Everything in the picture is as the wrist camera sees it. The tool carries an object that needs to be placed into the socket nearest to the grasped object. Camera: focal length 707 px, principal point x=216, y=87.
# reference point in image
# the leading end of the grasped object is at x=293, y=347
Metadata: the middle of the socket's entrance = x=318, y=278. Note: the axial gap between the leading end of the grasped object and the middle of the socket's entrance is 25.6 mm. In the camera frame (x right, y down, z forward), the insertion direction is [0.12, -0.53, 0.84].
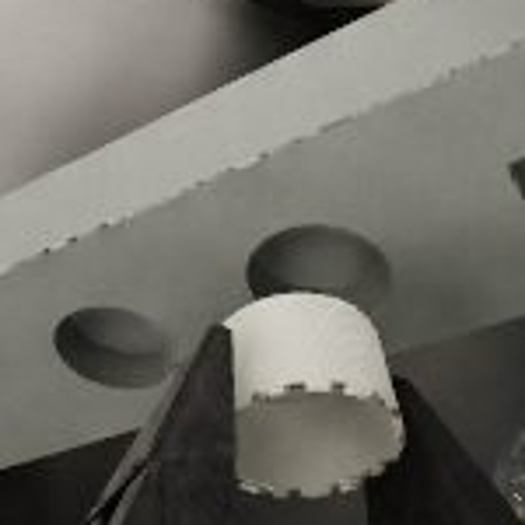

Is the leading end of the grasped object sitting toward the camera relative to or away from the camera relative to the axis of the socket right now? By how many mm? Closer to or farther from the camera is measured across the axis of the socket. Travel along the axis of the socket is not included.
Toward, 10.1 mm
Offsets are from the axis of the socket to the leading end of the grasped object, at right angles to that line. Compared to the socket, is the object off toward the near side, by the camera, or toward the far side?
Toward the near side, 10.1 mm.
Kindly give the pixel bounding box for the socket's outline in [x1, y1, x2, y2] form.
[246, 224, 391, 326]
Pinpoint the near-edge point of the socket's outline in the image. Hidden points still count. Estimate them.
x=319, y=224
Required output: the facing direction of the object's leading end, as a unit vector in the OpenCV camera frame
[-0.03, -0.53, 0.85]
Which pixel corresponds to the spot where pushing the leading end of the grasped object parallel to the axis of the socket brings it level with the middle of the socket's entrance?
x=296, y=243
